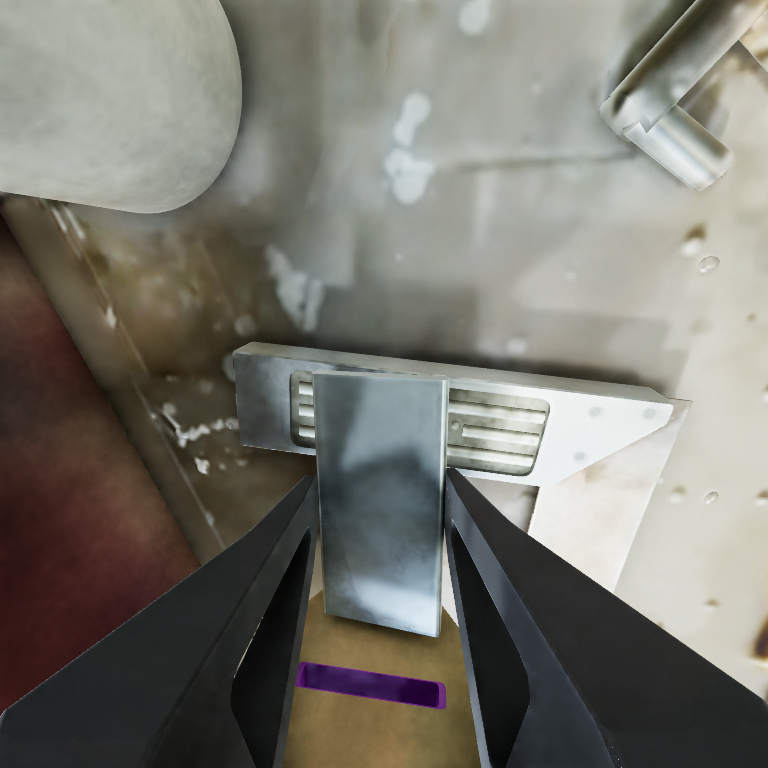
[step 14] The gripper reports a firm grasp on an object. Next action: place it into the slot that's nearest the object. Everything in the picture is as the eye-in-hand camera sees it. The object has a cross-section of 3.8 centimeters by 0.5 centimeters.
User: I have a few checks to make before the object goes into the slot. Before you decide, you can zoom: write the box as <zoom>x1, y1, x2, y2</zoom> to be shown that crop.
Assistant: <zoom>110, 270, 570, 730</zoom>
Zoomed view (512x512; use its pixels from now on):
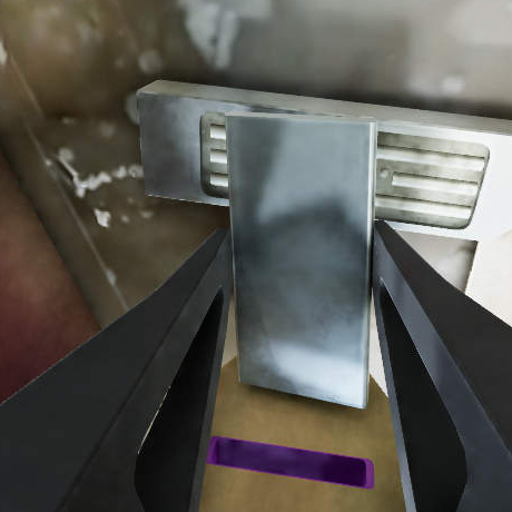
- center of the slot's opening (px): [288, 461]
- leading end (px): [301, 387]
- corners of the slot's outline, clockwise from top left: [217, 437], [366, 460], [366, 487], [209, 462]
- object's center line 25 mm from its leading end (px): [300, 312]
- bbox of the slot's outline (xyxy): [209, 437, 366, 487]
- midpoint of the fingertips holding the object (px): [300, 242]
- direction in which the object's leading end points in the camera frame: [0.01, 0.97, 0.23]

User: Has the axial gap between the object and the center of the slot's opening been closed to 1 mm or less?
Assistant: no
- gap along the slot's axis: 5.0 mm
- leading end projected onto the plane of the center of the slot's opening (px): [300, 400]

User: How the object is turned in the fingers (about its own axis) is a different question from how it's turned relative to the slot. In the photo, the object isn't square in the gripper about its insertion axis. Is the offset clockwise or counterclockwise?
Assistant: Clockwise

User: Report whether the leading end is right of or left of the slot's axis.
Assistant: right

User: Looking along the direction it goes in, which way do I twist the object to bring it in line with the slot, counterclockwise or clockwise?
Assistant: Twist it 8.5° counterclockwise.

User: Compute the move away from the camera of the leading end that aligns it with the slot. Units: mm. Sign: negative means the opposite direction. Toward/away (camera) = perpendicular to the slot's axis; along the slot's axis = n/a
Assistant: -16.8

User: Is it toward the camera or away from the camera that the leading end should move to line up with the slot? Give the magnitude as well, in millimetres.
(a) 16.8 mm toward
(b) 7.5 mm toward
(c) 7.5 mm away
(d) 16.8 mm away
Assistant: a

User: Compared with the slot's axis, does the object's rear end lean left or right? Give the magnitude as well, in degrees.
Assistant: left, 3.6 degrees

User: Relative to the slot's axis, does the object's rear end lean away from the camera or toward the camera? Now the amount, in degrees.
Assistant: away, 4.8 degrees
